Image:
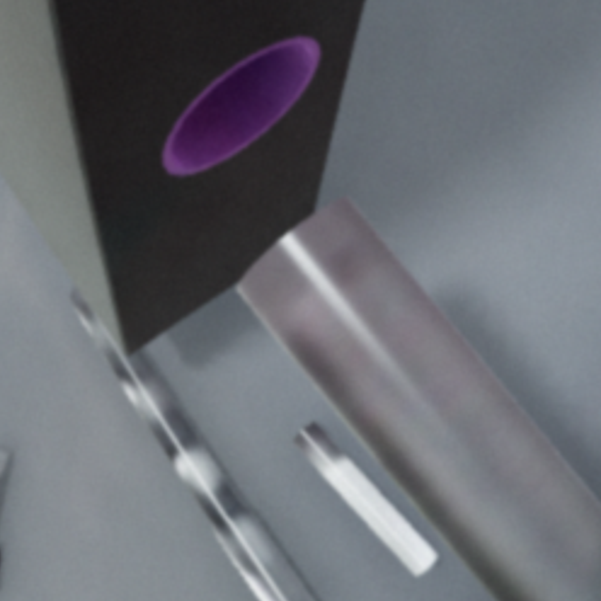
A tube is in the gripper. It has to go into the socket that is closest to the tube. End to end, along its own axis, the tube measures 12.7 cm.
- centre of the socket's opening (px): (242, 108)
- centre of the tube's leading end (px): (286, 236)
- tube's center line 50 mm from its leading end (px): (511, 510)
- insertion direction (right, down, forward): [-0.63, -0.77, 0.09]
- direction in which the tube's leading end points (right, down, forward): [-0.63, -0.77, -0.02]
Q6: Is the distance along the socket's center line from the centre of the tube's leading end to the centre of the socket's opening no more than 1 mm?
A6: no
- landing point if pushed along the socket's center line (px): (211, 139)
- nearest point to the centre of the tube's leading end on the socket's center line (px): (318, 205)
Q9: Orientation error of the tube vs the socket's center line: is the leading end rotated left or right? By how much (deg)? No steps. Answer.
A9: left, 1°
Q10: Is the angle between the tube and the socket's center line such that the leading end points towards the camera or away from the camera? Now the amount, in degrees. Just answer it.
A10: towards, 6°
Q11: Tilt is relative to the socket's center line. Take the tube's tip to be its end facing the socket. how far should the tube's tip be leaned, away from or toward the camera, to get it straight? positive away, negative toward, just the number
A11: +6°
